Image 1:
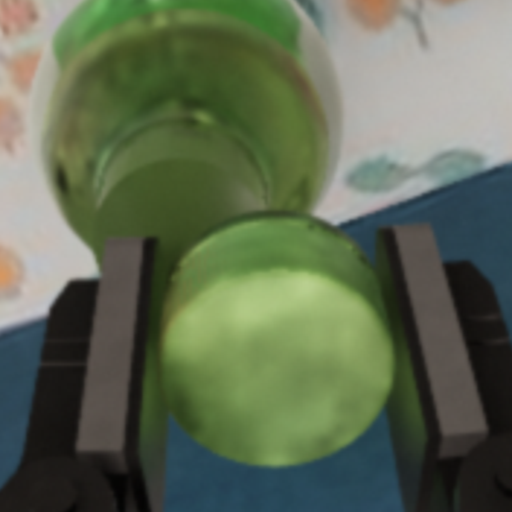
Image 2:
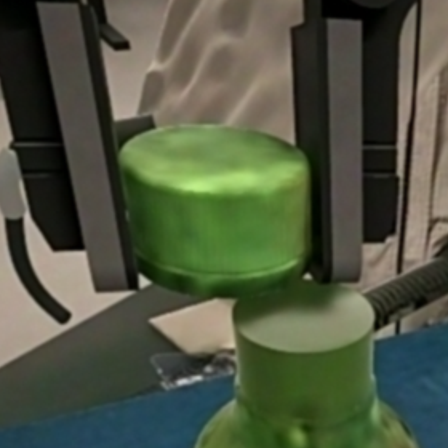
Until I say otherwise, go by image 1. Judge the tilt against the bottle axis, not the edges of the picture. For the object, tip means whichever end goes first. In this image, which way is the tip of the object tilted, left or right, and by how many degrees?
Right, 2.1 degrees
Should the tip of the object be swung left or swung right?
It should be swung left.
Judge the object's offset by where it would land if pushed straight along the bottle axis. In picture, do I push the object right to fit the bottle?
No
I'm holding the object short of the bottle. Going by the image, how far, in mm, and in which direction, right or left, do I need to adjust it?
12.5 mm, left
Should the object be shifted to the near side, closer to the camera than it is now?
Yes
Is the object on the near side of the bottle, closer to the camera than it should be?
No
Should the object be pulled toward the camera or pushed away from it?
pulled
